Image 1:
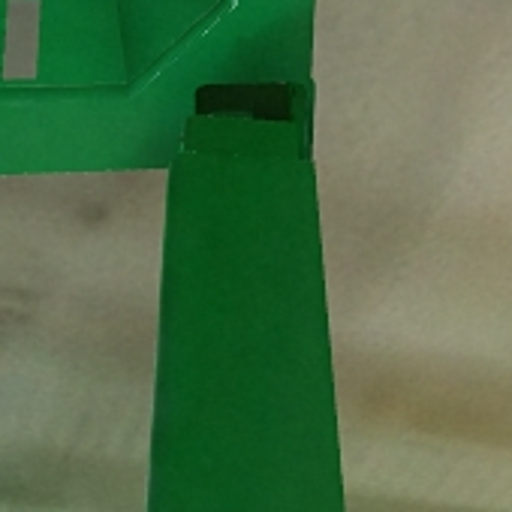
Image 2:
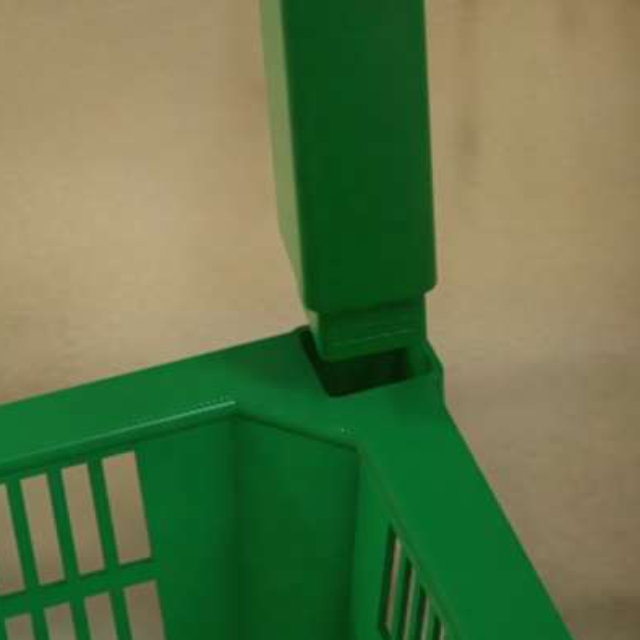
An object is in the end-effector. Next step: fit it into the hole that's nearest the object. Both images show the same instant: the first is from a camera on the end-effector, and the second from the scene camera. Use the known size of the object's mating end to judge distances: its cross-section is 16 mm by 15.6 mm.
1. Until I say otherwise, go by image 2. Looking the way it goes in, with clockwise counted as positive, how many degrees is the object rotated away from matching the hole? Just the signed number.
+5
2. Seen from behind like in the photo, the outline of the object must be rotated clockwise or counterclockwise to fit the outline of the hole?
counterclockwise
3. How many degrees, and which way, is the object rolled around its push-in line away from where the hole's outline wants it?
5° clockwise.
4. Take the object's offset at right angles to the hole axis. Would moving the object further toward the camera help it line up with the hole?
No
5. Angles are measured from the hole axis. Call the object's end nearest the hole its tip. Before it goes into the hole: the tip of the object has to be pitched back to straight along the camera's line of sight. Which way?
Toward the lens
